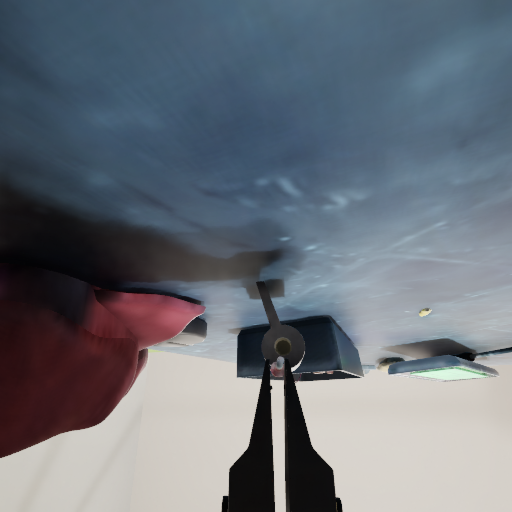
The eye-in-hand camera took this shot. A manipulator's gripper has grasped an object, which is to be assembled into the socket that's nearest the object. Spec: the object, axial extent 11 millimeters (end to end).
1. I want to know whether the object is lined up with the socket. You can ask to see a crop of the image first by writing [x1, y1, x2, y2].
[220, 330, 320, 430]
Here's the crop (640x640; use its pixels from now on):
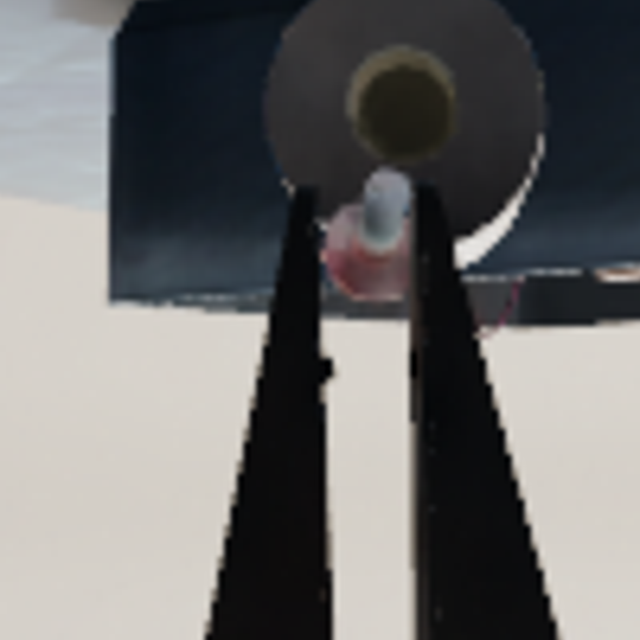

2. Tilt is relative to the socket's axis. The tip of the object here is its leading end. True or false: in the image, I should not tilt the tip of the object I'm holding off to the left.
True

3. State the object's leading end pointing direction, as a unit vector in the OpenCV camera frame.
[-0.04, 0.64, 0.77]

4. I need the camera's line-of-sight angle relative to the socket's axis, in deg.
7

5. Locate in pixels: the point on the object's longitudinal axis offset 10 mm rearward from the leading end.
(386, 195)

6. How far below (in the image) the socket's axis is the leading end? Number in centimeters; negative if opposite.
0.93

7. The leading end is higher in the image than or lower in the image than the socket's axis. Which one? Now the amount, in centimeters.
0.93 cm lower

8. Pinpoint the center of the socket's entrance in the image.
(403, 105)

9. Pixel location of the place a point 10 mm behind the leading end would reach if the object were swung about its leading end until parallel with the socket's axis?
(363, 252)

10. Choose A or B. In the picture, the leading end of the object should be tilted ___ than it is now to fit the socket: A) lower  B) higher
B

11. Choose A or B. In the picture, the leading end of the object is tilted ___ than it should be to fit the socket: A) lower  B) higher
A

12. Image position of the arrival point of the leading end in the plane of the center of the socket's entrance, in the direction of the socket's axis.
(372, 263)

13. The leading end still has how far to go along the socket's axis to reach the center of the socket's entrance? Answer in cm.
Unclear from nearly end-on: about 0.00 to 1.00 cm. A look from the side would settle it.

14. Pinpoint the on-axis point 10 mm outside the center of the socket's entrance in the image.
(400, 85)
